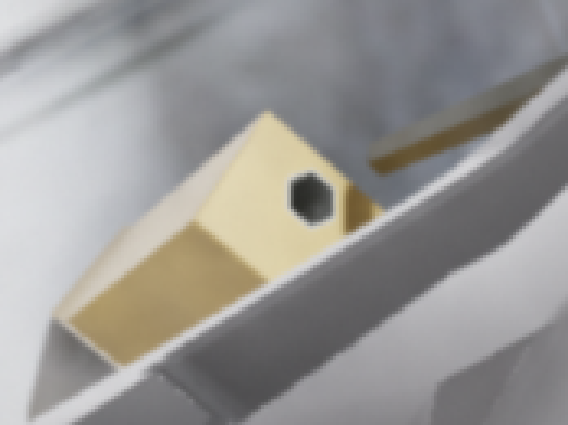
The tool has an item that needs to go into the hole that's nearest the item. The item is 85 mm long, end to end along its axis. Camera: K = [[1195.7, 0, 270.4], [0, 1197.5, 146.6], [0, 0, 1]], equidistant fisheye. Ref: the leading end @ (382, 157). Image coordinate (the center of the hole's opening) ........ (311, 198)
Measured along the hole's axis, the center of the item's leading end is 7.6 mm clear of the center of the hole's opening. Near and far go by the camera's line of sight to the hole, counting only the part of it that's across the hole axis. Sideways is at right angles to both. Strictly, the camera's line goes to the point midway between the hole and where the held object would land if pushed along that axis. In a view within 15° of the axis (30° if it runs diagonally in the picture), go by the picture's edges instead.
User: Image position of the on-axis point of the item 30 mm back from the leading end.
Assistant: (503, 104)
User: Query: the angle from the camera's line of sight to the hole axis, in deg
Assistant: 39.9 deg
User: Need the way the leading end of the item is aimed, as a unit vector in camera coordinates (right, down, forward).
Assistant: [-0.38, 0.21, 0.90]
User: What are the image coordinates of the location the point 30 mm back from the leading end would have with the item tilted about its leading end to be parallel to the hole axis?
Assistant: (525, 56)
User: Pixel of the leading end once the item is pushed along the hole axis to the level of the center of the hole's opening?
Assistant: (351, 178)
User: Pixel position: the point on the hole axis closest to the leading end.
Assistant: (342, 177)
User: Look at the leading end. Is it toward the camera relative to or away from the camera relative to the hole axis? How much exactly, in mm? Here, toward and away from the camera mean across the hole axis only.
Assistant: away, 8.2 mm
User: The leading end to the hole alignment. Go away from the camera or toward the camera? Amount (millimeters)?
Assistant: toward, 8.2 mm
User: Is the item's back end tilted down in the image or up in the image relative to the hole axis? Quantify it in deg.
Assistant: down, 5.6 deg
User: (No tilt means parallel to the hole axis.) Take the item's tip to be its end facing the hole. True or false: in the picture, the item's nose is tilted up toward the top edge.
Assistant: True
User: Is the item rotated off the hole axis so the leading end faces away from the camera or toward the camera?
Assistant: away
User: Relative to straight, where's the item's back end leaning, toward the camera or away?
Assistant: It's leaning toward the camera.
